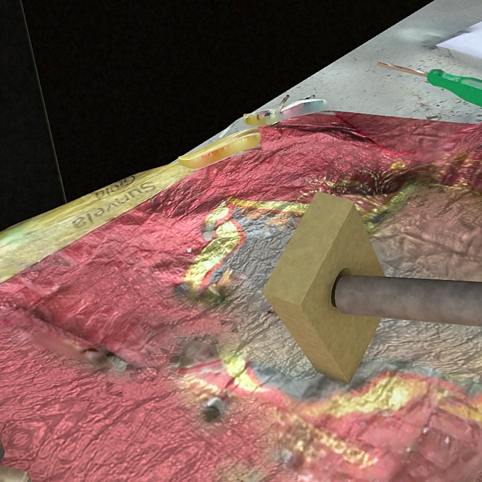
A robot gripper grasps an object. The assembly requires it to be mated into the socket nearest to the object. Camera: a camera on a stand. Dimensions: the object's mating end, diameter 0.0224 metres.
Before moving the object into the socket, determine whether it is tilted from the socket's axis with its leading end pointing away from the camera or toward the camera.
away

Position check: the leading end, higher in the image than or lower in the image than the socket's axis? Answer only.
lower

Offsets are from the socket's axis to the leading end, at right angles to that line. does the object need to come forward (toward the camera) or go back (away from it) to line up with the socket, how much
back, 4.2 mm

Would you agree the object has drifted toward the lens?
Yes

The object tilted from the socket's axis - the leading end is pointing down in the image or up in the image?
down
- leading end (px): (346, 294)
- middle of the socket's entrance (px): (341, 287)
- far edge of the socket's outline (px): (349, 290)
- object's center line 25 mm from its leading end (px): (385, 297)
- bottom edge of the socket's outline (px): (334, 307)
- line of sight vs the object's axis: 57 deg
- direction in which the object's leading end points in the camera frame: [-0.76, -0.02, 0.65]
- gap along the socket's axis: 5.9 mm
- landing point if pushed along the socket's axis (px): (336, 291)
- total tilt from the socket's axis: 17 deg
